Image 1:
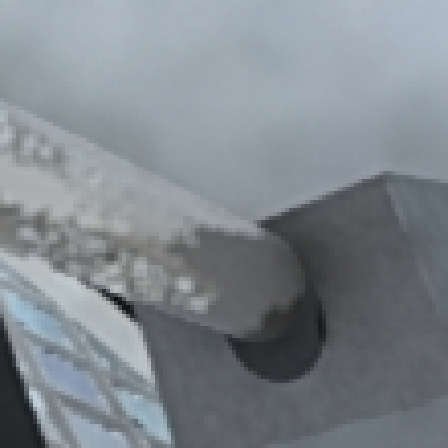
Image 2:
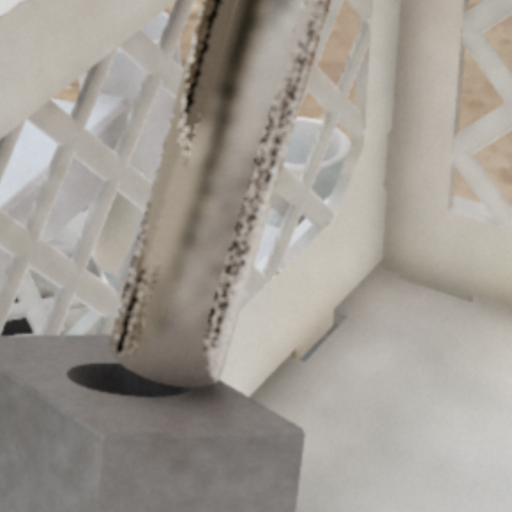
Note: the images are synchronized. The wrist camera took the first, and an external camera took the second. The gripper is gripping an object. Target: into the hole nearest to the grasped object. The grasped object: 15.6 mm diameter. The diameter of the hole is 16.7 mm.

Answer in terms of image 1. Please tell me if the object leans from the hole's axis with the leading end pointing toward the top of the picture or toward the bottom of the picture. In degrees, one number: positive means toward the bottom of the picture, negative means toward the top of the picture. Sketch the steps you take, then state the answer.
Leading end at [251, 283]
50 mm back along its center line: [87, 212]
If it were straight, that would be at [15, 259]
The difference has a component of 51.4 px toward the top of the picture
At about 8.47 px/mm, that's 51.4 / 8.47 = 6.1 mm
Its tail end leans asin(6.1 / 50) = 7° that way, so its leading end points toward the bottom of the picture
=> 7
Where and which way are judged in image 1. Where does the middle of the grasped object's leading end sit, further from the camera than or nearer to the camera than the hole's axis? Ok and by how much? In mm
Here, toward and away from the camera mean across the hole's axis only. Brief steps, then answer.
Image 1: leading end at [251, 283], hole at [271, 318]
Image 2: leading end at [165, 358], hole at [129, 379]
Let g be the gap along the axis, d the offset away from image 1's camera, and s the offset downward in image 1
s ≈ -4.6 mm
In image 1 it looks 2.5 mm out along the axis: 0.55 g + 0.83 d + 0.01 s = 2.5
In image 2 it looks 3.2 mm out along the axis: 0.97 g + 0.25 d - 0.03 s = 3.2
Solving: g = 2.9 mm, d = 1.2 mm
=> 1.2 mm further
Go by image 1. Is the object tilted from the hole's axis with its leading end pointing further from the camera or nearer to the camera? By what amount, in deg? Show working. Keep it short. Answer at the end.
If it were straight, the object would be seen about 34° from end-on
It's seen about 23° from end-on
Its tail end leans 34 - 23 = 11° nearer to the camera, so its leading end points further from the camera
=> 11° further
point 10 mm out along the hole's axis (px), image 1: [229, 315]
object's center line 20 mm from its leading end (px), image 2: [203, 224]
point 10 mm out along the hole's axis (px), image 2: [137, 306]
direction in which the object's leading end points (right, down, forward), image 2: [-0.27, 0.88, 0.38]
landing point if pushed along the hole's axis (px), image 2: [162, 380]
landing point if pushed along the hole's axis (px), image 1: [263, 284]
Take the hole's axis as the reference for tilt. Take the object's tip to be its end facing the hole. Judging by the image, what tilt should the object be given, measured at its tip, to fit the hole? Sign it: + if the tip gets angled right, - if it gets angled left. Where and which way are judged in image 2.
9°
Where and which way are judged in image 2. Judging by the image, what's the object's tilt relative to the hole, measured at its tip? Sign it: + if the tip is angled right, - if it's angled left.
-9°
